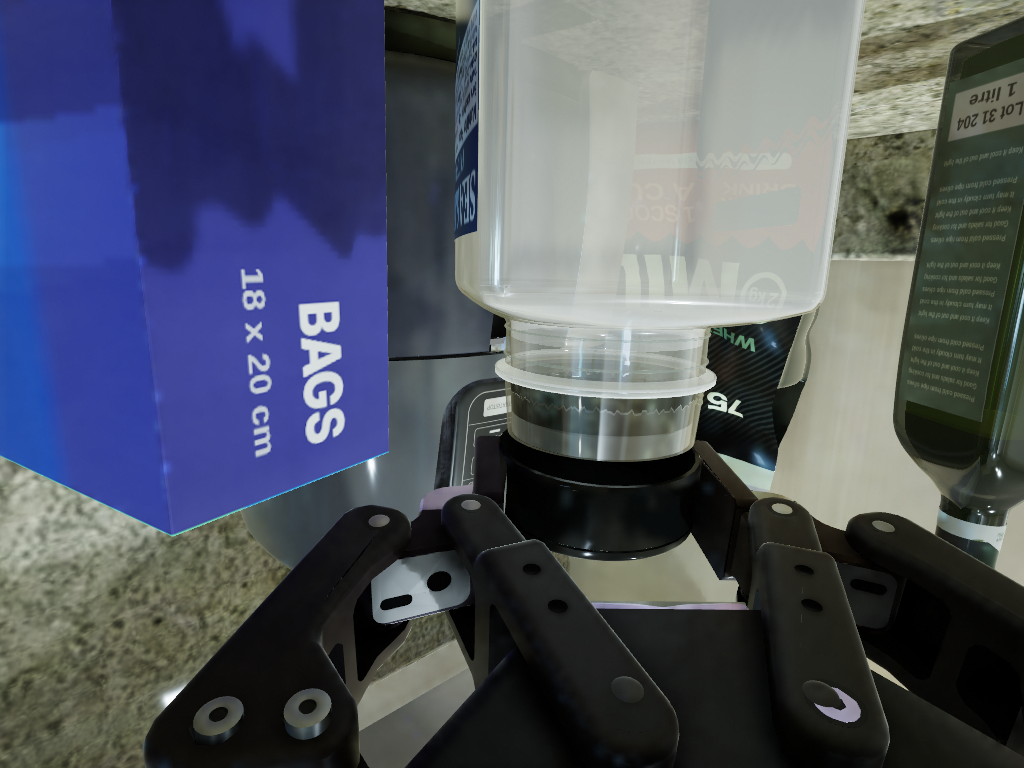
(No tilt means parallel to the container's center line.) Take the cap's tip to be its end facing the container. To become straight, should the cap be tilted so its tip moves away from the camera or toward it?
It should be tilted so its tip moves away from the camera.
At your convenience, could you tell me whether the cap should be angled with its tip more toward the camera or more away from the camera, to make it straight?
Away
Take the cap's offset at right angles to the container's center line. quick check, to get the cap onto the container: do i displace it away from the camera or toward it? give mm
toward the camera, 4 mm
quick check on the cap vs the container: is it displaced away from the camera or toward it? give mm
away from the camera, 4 mm
